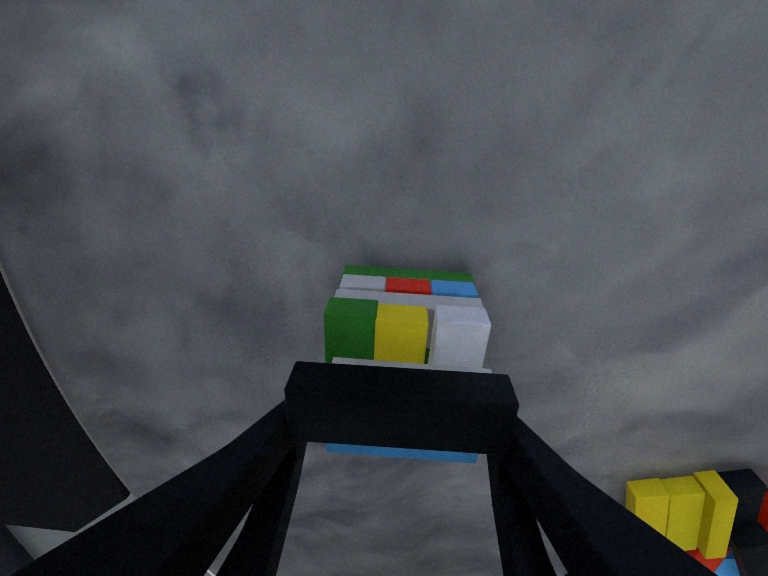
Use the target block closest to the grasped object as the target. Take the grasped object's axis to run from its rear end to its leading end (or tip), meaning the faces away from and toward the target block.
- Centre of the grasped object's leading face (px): [399, 392]
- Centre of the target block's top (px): [400, 342]
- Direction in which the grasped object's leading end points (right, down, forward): [0.05, -0.46, 0.89]
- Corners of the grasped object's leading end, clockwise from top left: [295, 359], [509, 373], [497, 422], [299, 409]
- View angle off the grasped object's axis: 43°

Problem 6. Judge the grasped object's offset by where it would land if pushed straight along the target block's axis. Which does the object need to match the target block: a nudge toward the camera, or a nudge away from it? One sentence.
It needs a nudge away from the camera.

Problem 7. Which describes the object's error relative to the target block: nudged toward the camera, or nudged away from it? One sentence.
It's nudged toward the camera.
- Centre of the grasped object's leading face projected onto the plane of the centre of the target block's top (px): [400, 334]
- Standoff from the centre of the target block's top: 25.4 mm
